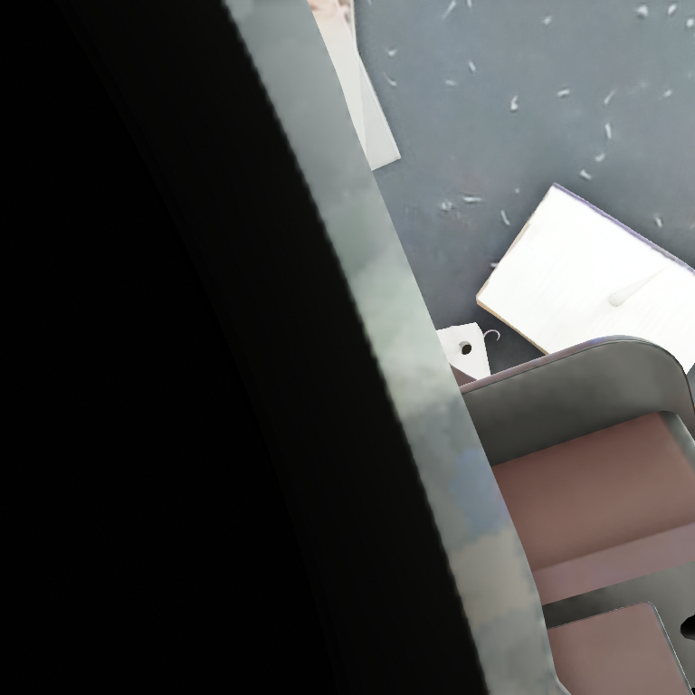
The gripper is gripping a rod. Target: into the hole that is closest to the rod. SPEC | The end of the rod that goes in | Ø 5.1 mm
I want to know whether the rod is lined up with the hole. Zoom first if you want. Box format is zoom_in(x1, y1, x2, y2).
zoom_in(420, 300, 520, 400)
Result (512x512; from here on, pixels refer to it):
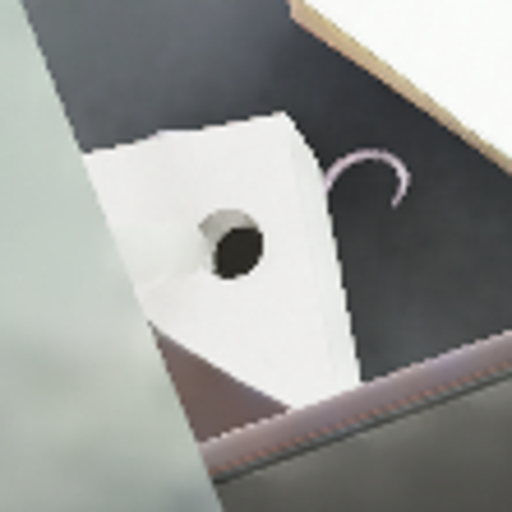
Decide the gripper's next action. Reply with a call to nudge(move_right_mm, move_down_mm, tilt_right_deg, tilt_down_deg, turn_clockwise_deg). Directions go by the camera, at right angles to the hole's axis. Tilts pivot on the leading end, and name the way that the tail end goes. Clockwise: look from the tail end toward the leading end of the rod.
nudge(4.4, -0.5, -2, -6, 0)
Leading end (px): (179,249)
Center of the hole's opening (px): (228,243)
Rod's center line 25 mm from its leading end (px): (158,255)
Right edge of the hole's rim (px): (264,242)
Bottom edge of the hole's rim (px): (229,279)
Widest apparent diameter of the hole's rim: 72 px
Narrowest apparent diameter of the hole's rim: 70 px
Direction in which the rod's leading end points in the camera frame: [0.21, -0.02, 0.98]
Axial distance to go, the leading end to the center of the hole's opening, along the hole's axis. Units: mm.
Hard to tell from nearly end-on: probably 0 to 10 mm. A look from the side would help.
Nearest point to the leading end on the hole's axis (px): (228,243)
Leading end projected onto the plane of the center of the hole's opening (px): (179,250)
